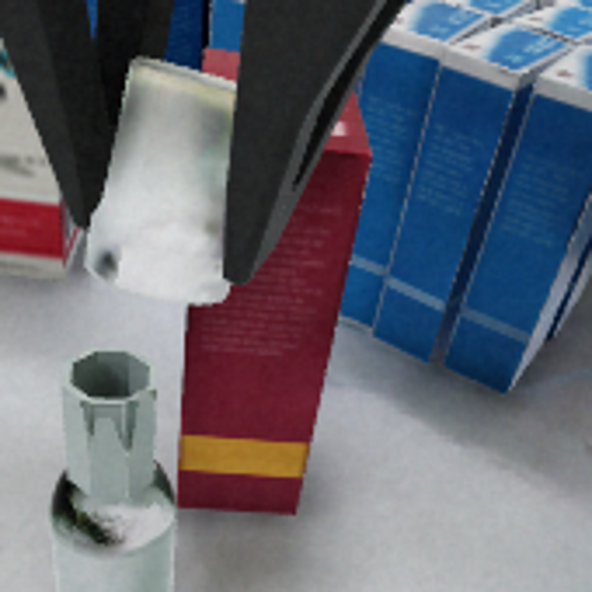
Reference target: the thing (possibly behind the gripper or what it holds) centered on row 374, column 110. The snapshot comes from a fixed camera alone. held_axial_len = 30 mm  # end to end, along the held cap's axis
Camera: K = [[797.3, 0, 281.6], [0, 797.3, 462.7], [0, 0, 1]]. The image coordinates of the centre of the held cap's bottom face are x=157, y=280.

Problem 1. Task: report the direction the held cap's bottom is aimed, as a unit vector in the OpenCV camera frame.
[-0.27, 0.85, 0.46]
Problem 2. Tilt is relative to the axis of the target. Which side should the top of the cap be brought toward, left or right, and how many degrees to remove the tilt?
Left, 10.3°
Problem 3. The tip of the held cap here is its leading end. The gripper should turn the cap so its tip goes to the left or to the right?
So the tip goes to the right.
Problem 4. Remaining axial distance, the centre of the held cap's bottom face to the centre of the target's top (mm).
22 mm
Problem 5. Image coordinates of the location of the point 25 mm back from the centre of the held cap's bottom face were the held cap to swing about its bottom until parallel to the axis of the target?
x=161, y=117
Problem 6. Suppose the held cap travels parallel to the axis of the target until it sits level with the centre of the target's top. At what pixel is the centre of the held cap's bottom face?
x=154, y=391
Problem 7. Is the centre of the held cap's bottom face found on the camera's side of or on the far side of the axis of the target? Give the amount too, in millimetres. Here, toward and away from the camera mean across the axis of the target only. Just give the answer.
Camera's side, 4 mm
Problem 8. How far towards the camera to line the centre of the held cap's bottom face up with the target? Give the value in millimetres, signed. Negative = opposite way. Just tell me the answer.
-4
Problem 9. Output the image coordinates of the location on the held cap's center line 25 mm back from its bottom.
x=192, y=111
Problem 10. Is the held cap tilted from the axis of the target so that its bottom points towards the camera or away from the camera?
Towards
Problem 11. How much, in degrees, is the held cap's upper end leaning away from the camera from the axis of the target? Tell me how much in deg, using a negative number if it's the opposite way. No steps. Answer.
14.0
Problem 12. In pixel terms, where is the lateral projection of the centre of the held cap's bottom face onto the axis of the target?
x=107, y=263
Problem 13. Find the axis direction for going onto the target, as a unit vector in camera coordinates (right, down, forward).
[-0.13, 0.71, 0.69]
